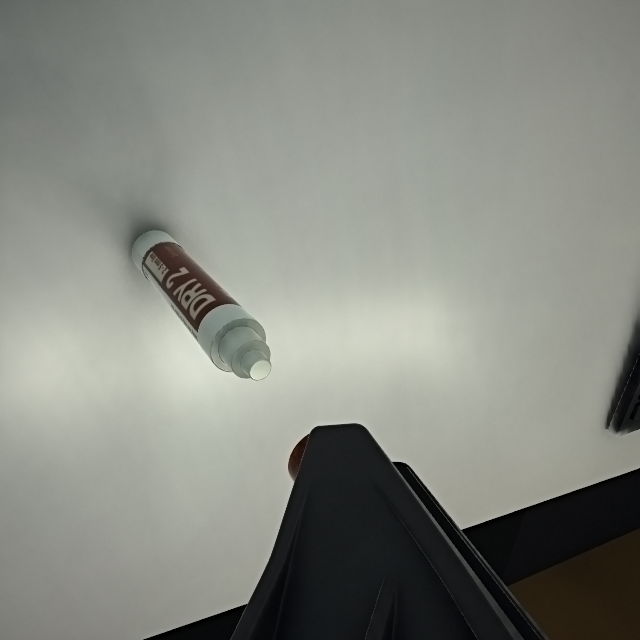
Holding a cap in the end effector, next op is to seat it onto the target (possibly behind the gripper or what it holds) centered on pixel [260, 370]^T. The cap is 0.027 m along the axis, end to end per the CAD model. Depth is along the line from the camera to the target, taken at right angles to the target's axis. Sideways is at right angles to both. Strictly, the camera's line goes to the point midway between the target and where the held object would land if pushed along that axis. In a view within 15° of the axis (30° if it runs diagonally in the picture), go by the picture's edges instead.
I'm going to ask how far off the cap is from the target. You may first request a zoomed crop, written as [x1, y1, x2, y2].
[170, 300, 390, 520]
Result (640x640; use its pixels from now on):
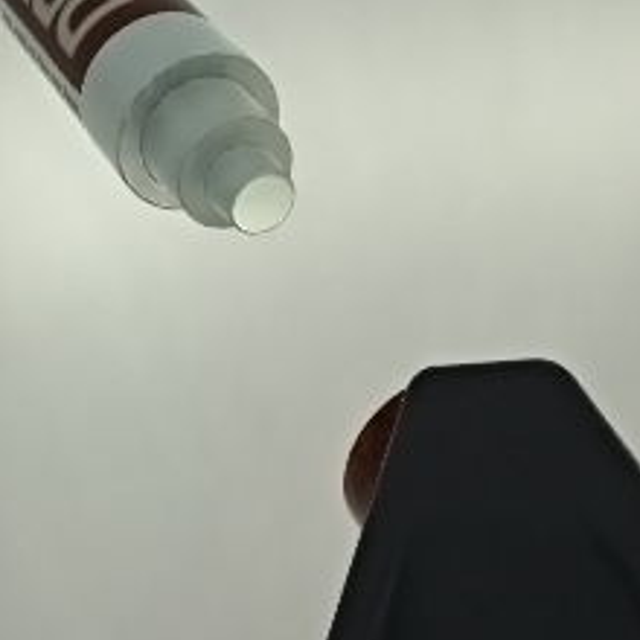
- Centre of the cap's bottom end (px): (426, 454)
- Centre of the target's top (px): (262, 204)
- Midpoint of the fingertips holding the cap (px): (558, 422)
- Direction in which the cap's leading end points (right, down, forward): [-0.49, -0.40, 0.77]
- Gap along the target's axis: 32 mm
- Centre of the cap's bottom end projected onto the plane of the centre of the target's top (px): (250, 251)
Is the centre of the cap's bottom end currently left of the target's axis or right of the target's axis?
Left
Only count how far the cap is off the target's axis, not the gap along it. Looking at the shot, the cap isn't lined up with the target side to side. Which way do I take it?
Right
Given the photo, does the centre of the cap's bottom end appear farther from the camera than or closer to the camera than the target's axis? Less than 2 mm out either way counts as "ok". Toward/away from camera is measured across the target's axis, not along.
Farther
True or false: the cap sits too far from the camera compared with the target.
True
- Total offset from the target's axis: 5 mm
